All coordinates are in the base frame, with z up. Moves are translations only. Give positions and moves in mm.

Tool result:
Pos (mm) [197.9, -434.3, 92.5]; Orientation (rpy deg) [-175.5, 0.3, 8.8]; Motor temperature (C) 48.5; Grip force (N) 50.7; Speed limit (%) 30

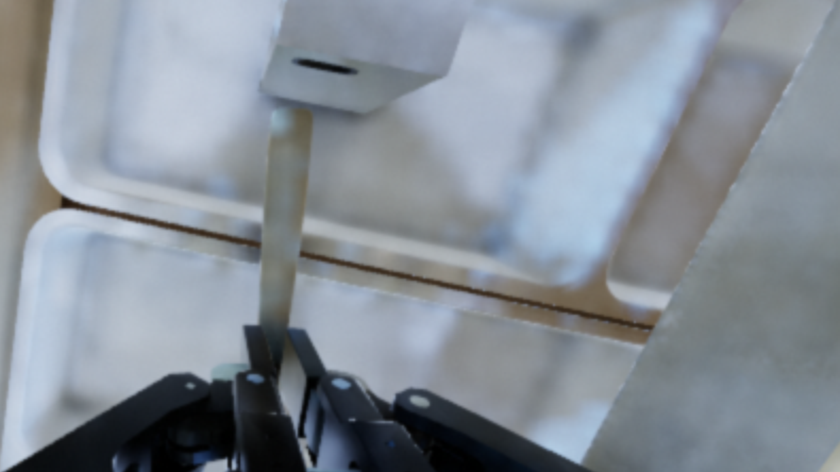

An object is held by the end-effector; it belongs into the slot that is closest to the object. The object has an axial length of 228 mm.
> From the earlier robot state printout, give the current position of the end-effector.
[197.9, -434.3, 92.5]
